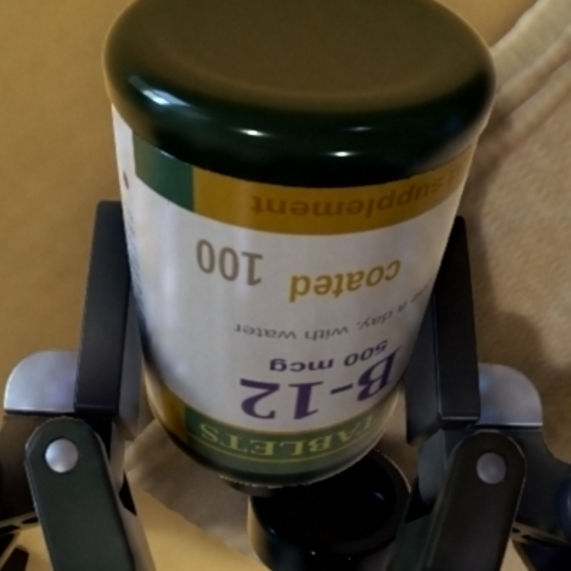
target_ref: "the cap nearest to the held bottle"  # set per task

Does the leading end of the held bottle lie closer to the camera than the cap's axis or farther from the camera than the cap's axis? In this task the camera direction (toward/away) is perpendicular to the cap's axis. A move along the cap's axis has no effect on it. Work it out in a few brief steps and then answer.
Leading end at (267, 437), cap at (331, 491)
Gap along the axis ≈ 13.1 mm
Pushed straight in, it lands at (265, 476)
Its miss has a component of 8.1 px farther from the camera
Scale that way ≈ 3.04 px/mm
Offset = 8.1 / 3.04 = 2.7 mm
So: Farther
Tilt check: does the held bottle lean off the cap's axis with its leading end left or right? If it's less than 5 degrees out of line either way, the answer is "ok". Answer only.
ok
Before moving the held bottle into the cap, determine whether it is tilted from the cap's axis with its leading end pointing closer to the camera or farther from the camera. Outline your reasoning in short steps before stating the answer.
If it were straight, the held bottle would be seen about 46° from end-on
It's seen about 31° from end-on
Its tail end leans 46 - 31 = 15° closer to the camera, so its leading end points farther from the camera
So: Farther
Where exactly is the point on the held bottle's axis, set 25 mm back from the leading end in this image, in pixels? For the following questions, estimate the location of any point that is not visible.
(272, 372)
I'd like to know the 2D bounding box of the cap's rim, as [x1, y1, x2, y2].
[266, 446, 395, 542]
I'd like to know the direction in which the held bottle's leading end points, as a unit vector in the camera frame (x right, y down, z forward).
[-0.08, 0.63, 0.77]
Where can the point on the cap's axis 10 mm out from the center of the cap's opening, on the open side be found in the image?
(336, 462)
